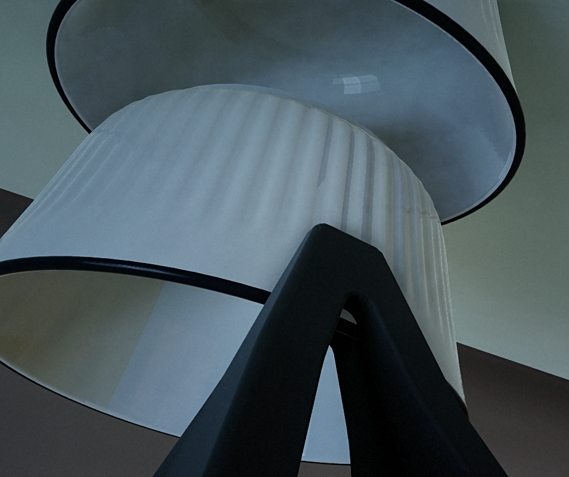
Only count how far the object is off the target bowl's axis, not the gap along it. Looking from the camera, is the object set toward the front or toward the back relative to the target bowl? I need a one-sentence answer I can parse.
It is set toward the back.
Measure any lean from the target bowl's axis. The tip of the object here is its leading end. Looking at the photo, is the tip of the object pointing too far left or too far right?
It's pointing too far right.
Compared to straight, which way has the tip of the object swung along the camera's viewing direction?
Away from the camera
